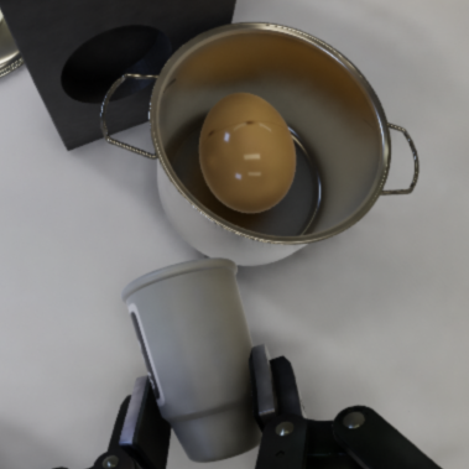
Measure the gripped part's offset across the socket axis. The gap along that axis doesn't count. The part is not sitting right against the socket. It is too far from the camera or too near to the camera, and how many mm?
Too far from the camera, by 19.2 mm.
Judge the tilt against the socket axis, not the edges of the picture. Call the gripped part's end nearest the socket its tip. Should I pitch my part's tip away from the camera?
No.
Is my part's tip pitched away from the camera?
Yes.
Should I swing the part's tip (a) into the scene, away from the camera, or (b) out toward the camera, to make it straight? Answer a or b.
b
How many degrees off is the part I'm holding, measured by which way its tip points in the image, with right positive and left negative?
7°
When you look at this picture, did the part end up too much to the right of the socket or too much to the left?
left
